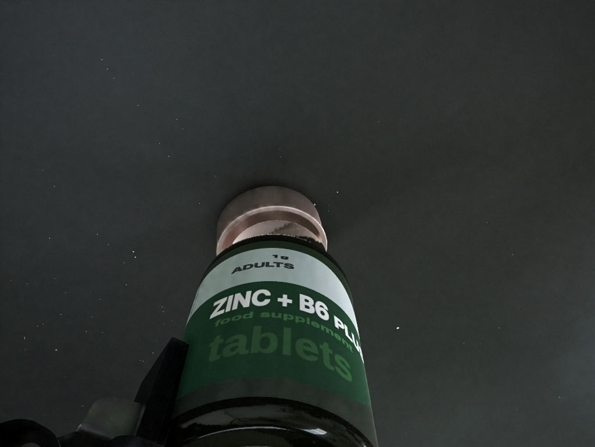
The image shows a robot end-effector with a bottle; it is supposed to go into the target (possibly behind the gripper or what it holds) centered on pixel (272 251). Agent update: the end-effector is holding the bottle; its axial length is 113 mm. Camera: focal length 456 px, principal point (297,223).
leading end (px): (277,265)
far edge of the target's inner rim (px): (278,288)
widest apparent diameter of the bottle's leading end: 101 px
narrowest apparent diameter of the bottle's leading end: 86 px
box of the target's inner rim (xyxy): [221, 209, 322, 288]
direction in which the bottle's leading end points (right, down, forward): [0.00, -0.45, 0.89]
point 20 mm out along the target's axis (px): (277,280)
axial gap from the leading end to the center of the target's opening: 6.8 mm
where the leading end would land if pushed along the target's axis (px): (276,255)
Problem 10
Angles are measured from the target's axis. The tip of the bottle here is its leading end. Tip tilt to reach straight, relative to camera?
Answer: 10° toward the camera.
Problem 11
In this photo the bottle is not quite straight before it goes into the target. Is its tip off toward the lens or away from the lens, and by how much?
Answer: Away from the lens, 10°
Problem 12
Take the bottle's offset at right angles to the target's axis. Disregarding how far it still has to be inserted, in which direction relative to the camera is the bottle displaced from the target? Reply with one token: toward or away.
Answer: away
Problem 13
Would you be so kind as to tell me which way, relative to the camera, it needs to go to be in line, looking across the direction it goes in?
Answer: Toward the camera
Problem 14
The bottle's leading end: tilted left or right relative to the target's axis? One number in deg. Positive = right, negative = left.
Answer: 7
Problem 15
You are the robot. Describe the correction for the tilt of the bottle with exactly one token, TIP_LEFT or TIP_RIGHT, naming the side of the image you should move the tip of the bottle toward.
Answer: TIP_LEFT
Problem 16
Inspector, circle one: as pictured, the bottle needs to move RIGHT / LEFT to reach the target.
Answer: Left
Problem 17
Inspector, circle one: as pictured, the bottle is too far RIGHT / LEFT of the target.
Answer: Right
